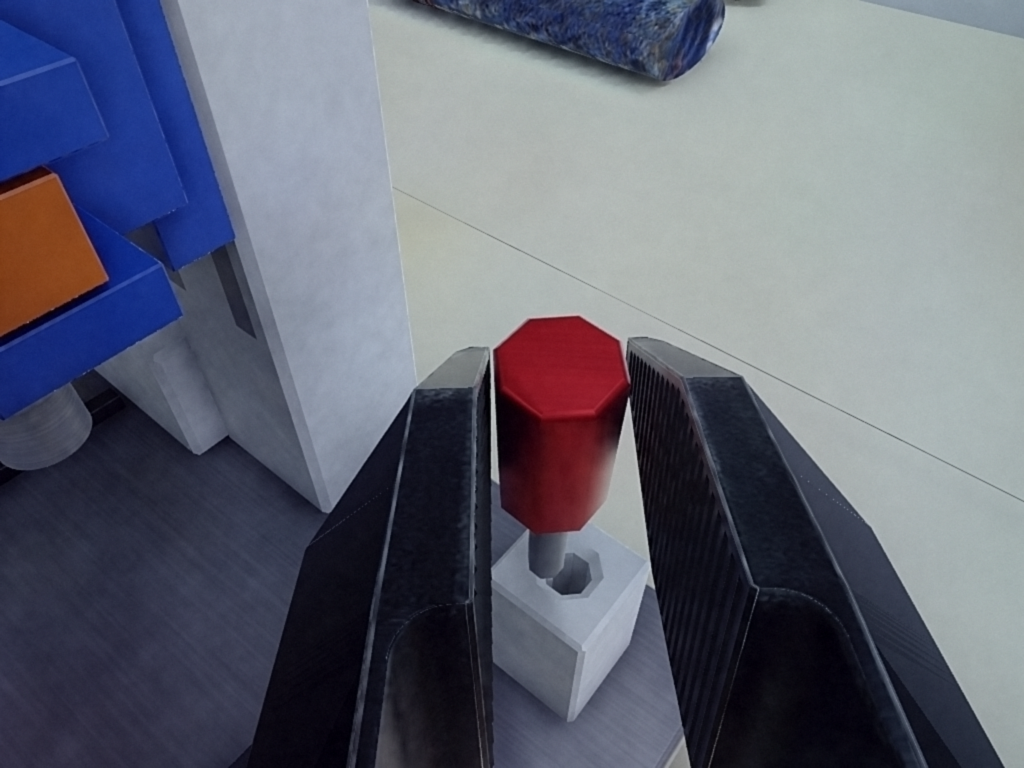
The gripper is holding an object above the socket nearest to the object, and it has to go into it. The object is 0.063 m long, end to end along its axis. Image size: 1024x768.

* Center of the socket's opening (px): (568, 568)
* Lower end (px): (544, 572)
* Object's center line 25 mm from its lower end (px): (549, 511)
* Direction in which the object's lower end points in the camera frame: [0.01, 0.58, 0.81]
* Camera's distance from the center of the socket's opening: 14.7 cm
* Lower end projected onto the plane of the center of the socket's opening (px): (543, 593)
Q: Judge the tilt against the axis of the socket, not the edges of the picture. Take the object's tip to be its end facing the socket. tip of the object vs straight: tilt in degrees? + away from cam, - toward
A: +8°
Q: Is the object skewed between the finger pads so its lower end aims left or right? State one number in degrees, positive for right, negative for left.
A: 0
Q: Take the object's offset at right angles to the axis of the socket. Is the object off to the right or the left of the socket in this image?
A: The left
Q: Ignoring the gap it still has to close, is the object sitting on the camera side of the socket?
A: Yes
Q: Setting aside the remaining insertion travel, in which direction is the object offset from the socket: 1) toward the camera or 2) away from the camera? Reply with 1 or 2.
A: 1
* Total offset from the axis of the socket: 7.3 mm
